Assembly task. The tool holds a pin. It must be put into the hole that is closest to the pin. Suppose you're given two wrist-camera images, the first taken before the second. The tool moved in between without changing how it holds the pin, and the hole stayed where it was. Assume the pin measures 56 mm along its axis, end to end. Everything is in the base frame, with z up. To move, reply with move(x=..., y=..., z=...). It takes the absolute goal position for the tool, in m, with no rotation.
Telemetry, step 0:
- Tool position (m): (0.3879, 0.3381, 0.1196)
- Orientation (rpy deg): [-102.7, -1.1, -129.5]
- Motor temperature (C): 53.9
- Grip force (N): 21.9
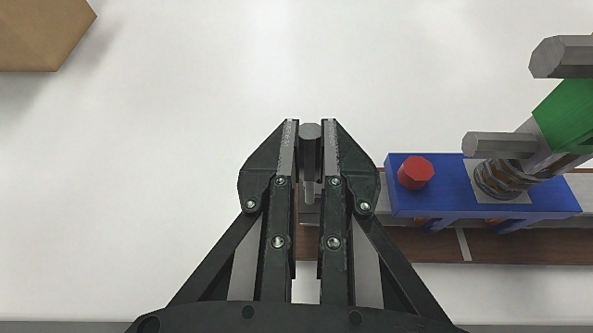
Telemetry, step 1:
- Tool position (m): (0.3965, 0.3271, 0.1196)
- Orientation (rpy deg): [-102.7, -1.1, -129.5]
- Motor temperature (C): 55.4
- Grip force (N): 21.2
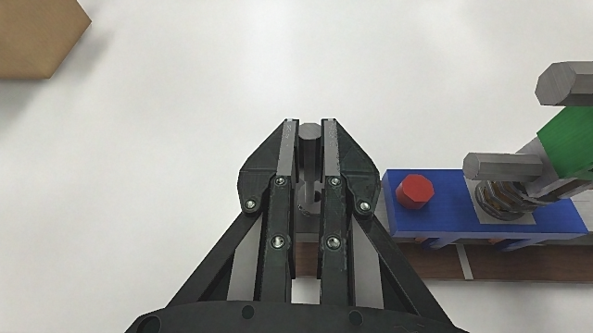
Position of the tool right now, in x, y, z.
(0.3965, 0.3271, 0.1196)
